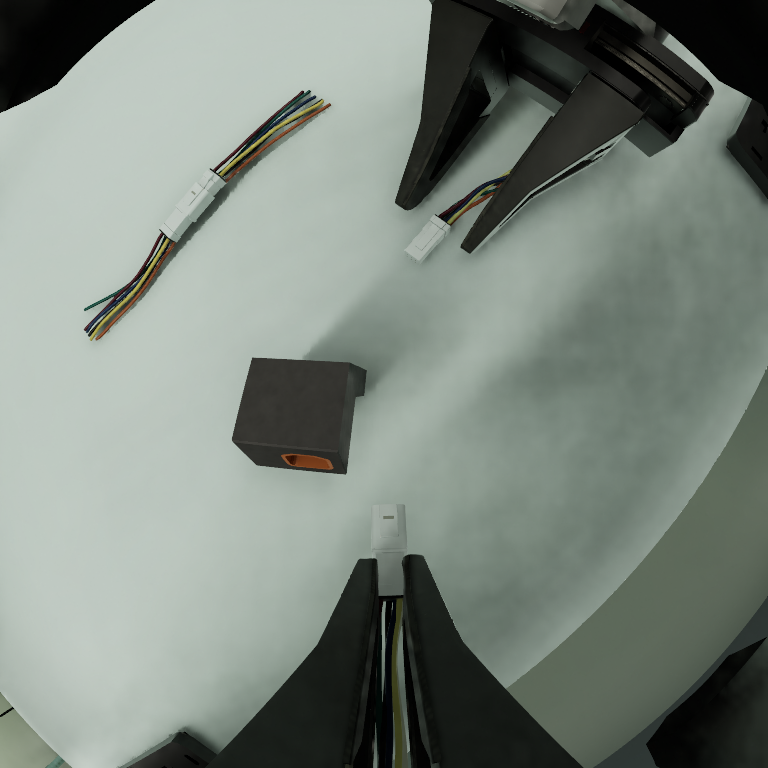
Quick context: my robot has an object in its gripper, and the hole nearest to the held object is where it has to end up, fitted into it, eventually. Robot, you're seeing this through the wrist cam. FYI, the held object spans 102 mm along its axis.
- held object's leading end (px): (388, 509)
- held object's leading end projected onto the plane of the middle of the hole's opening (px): (390, 478)
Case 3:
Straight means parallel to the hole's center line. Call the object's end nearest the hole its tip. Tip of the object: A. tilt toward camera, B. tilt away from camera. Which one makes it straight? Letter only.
A
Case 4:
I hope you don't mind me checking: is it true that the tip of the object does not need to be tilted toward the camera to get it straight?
No
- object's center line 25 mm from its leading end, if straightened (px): (381, 594)
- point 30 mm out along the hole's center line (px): (293, 569)
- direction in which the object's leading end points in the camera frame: [-0.03, -0.77, 0.64]
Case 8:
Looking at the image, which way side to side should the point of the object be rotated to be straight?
Right
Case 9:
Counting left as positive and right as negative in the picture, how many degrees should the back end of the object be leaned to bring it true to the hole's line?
5°
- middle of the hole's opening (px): (307, 462)
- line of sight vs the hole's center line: 75 degrees
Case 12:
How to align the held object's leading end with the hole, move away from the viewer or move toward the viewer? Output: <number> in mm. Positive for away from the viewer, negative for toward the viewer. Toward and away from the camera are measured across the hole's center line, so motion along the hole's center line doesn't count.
-6.9
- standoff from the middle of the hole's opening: 9.5 mm
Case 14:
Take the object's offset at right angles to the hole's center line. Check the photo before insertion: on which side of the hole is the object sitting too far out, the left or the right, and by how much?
The right, 24.2 mm
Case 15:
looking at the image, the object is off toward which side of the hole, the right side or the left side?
the right side
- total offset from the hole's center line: 25.2 mm
